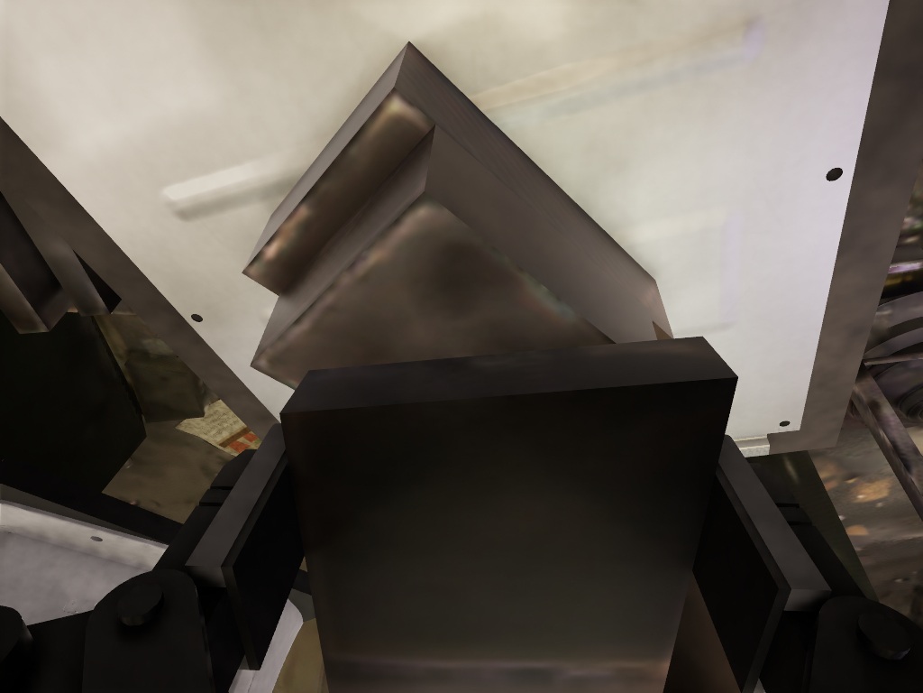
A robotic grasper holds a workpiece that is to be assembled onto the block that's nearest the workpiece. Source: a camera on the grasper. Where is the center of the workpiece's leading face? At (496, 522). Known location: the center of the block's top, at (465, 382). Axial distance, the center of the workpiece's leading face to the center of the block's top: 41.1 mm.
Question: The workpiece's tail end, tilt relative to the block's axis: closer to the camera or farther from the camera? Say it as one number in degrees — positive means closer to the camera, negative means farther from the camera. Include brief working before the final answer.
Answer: If it were straight, the workpiece would be seen about 64° from end-on
It's seen about 42° from end-on
Its tail end leans 64 - 42 = 22° closer to the camera, so its leading end points farther from the camera
So: 22
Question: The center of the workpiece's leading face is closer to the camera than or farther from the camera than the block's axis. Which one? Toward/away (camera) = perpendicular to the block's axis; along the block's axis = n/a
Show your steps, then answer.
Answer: Leading end at (496, 522), block at (465, 382)
Gap along the axis ≈ 41.1 mm
Pushed straight on, it lands at (496, 377)
Its miss has a component of 5.5 px closer to the camera
Scale that way ≈ 2.42 px/mm
Offset = 5.5 / 2.42 = 2.3 mm
So: closer
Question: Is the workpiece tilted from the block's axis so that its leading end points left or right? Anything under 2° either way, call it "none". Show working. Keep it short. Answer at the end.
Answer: Leading end at (496, 522)
10 mm back along its center line: (496, 558)
If it were straight, that would be at (496, 569)
The difference has a component of 0.6 px left
At about 5.0 px/mm, that's 0.6 / 5.0 = 0.1 mm
Its tail end leans asin(0.1 / 10) = 1° that way, so its leading end points right
So: none
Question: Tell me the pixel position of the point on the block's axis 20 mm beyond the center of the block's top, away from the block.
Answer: (462, 444)
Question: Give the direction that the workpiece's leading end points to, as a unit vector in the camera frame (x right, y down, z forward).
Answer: [0.06, -0.41, 0.91]
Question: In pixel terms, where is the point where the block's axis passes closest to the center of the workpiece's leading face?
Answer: (458, 526)
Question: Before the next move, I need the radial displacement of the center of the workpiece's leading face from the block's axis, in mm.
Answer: 8.4 mm
